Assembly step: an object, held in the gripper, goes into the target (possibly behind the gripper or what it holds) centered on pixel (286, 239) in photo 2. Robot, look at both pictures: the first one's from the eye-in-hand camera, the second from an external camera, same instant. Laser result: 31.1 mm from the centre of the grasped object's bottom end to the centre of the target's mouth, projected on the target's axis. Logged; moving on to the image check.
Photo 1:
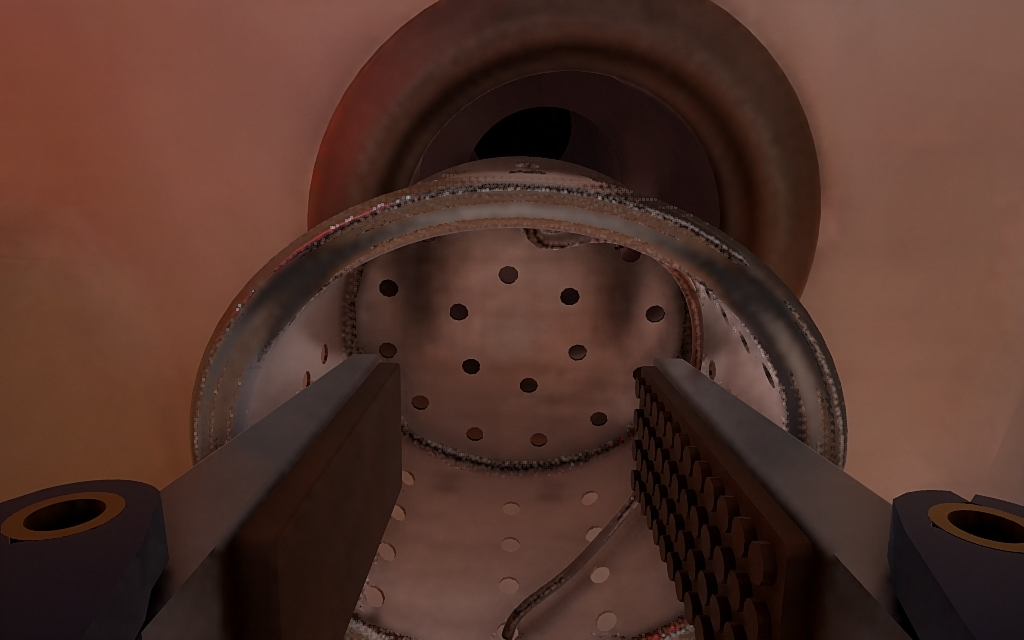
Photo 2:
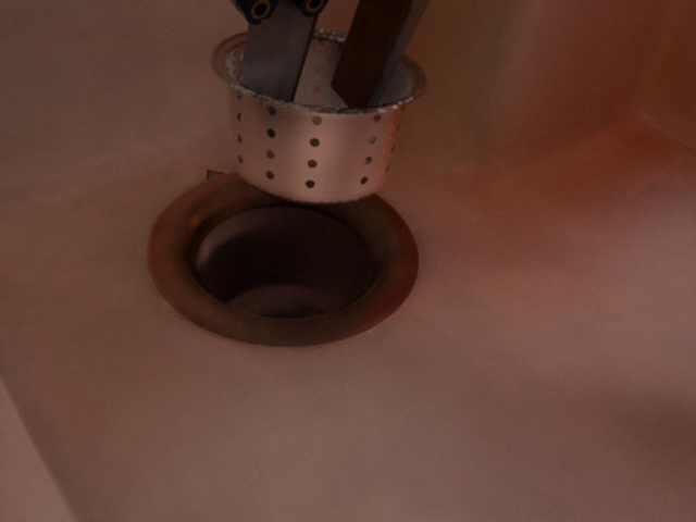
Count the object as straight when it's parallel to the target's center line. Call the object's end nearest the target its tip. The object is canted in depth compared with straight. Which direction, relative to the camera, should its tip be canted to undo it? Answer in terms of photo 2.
Away from the camera
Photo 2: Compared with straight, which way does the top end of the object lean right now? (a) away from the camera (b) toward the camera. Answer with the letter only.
a
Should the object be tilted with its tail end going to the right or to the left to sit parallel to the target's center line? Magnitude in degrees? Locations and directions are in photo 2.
1° left
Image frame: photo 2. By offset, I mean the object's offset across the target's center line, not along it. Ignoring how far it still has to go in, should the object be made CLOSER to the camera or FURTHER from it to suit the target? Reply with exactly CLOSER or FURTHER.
CLOSER
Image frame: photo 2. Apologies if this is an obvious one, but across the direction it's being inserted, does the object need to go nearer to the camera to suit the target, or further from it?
nearer
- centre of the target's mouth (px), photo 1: x=568, y=254
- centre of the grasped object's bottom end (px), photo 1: x=519, y=331
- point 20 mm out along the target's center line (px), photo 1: x=580, y=288
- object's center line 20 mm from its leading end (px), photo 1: x=517, y=394
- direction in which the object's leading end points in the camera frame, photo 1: [0.02, -0.46, 0.89]
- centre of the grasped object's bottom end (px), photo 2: x=310, y=165
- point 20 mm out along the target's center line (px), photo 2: x=288, y=201
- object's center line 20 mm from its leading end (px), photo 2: x=314, y=119
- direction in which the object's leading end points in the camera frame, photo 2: [-0.12, 0.79, 0.60]
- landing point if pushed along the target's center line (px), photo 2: x=305, y=225
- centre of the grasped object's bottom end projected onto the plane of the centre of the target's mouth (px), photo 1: x=511, y=270
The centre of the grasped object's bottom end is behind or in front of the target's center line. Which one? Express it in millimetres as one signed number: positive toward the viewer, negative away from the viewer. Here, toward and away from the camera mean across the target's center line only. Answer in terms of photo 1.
-0.3
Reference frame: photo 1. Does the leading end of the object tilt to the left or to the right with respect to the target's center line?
right
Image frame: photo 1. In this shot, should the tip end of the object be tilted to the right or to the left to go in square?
It should be tilted to the left.
